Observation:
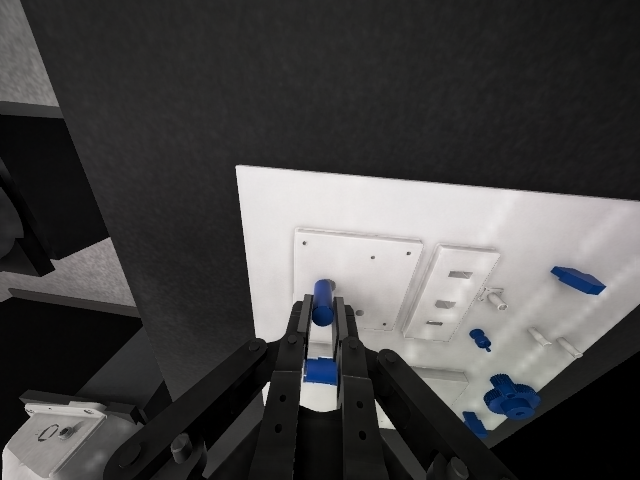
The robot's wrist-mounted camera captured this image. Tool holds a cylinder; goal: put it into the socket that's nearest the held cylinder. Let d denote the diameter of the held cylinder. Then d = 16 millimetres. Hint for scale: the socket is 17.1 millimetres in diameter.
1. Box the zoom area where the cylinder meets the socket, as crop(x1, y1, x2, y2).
crop(260, 240, 370, 350)
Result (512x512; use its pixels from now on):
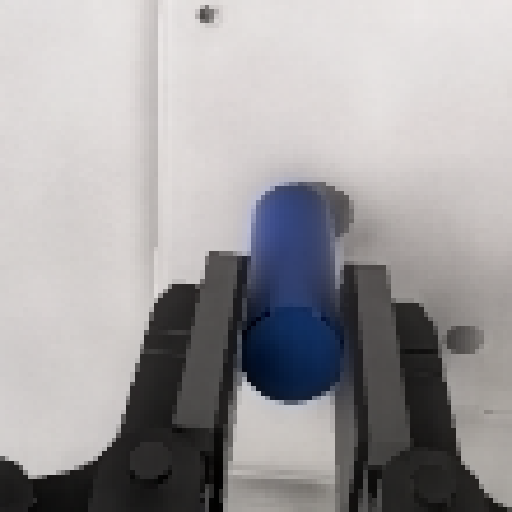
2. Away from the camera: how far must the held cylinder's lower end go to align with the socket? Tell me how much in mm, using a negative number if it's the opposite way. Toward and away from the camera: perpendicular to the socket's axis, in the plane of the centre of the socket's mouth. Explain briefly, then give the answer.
Leading end at (292, 220), socket at (311, 214)
Gap along the axis ≈ 6.4 mm
Pushed straight in, it lands at (293, 199)
Its miss has a component of 13.8 px nearer to the camera
Scale that way ≈ 3.72 px/mm
Offset = 13.8 / 3.72 = 3.7 mm
=> 3.7
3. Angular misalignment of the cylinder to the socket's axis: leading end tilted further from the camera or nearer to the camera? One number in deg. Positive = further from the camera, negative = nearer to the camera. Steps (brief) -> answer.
If it were straight, the cylinder would be seen about 42° from end-on
It's seen about 24° from end-on
Its back end leans 42 - 24 = 18° nearer to the camera, so its leading end points further from the camera
=> 18
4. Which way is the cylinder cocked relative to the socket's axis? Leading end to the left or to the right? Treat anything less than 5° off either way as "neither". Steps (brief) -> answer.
Leading end at (292, 220)
30 mm back along its center line: (291, 293)
If it were straight, that would be at (284, 338)
The difference has a component of 5.5 px to the right
At about 5.85 px/mm, that's 5.5 / 5.85 = 0.9 mm
Its back end leans asin(0.9 / 30) = 2° that way, so its leading end points to the left
=> neither
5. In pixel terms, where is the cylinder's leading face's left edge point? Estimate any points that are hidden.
(252, 218)
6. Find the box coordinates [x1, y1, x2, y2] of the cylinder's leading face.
[252, 182, 331, 257]
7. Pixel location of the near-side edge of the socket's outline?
(313, 181)
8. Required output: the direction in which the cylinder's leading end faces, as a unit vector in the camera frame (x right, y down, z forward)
[0.01, -0.18, 0.98]
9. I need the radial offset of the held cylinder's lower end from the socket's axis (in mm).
5.4 mm
